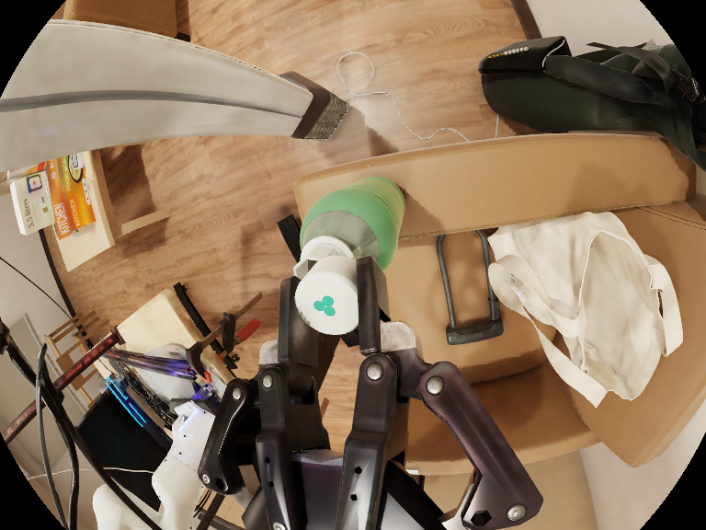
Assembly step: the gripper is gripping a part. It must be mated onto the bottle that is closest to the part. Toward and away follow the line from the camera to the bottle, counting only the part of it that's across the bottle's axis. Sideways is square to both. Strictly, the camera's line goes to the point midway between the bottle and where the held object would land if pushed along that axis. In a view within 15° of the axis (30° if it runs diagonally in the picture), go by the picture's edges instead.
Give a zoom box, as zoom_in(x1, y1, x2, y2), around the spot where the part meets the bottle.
zoom_in(250, 220, 430, 400)
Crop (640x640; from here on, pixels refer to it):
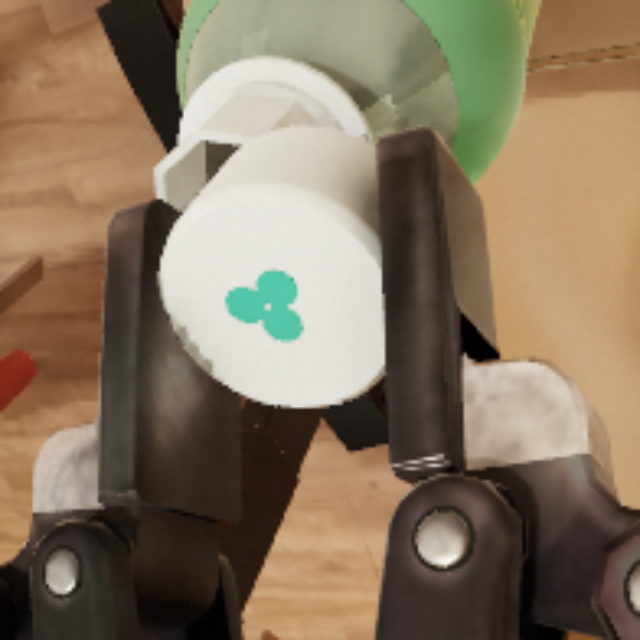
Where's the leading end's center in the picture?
[317, 233]
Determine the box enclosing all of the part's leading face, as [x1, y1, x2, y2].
[209, 126, 431, 330]
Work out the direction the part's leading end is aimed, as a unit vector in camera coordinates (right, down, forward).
[0.20, -0.39, 0.90]
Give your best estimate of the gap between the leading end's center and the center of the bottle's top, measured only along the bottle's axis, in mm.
4.6
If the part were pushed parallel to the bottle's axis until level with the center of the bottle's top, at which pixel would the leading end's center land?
[326, 218]
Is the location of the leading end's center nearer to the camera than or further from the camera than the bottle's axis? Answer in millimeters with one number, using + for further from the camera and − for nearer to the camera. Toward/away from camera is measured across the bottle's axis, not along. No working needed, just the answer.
-7.8
